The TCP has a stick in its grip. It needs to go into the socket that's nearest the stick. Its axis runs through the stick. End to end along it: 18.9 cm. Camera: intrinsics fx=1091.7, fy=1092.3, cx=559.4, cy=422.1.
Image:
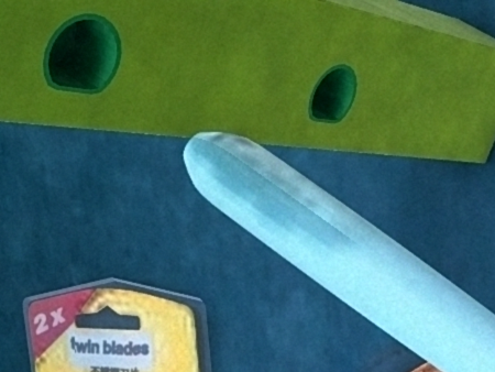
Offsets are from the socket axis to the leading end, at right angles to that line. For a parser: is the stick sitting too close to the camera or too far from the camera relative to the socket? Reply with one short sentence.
It is too far from the camera.
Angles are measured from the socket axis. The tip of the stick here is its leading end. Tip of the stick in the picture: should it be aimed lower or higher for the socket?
lower
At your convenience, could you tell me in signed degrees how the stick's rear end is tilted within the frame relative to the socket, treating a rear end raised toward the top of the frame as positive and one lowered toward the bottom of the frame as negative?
-3°
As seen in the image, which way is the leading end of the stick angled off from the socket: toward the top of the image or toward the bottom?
top
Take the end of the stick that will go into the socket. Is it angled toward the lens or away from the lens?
Toward the lens
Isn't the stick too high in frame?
No
